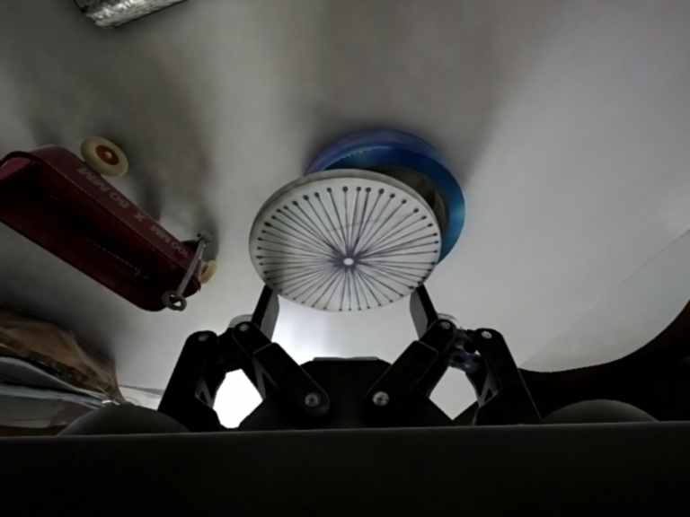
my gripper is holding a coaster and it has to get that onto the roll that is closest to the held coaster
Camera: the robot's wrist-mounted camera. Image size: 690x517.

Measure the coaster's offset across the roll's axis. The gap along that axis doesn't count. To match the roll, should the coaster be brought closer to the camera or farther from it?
Closer

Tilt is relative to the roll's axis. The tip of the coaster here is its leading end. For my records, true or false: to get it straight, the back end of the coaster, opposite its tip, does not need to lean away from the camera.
True

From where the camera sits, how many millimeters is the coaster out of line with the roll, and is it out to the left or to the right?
19.8 mm, to the left

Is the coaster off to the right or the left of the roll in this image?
The left
